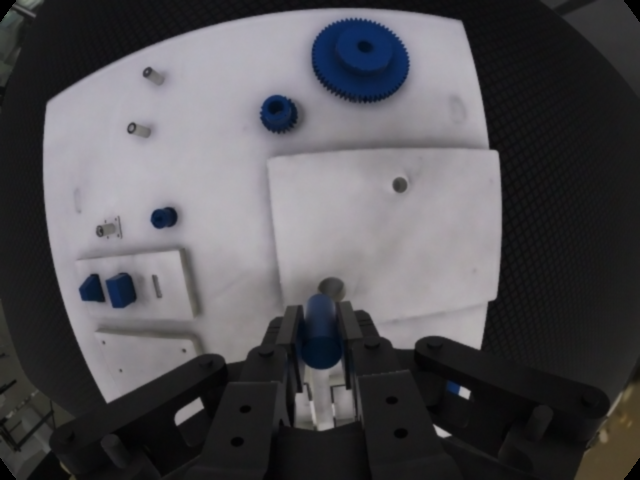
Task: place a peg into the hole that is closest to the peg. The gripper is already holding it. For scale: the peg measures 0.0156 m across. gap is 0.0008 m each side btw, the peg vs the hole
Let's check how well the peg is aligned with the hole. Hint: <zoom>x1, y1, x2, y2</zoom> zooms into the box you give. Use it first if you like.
<zoom>240, 270, 370, 400</zoom>
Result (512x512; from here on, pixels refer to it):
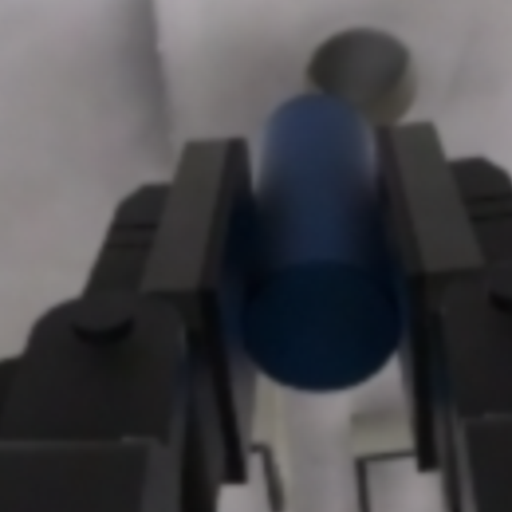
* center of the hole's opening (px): [361, 82]
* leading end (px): [316, 144]
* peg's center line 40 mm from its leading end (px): [319, 286]
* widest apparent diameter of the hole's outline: 113 px
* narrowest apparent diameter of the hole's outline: 104 px
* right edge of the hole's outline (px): [417, 76]
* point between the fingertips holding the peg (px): [317, 233]
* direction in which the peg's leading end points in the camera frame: [-0.01, -0.14, 0.99]
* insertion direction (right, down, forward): [-0.02, -0.17, 0.99]
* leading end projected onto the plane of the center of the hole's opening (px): [314, 105]
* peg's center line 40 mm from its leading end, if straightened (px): [323, 297]
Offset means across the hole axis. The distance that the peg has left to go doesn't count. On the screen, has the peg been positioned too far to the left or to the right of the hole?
It has been positioned too far to the left.
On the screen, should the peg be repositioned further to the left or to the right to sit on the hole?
It should be repositioned further to the right.
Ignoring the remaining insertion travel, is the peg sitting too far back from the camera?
Yes.
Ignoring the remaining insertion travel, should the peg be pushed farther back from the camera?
No.
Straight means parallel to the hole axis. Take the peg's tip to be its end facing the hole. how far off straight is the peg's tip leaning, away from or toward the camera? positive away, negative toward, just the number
+2°
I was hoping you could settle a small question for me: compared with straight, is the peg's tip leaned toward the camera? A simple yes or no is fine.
No
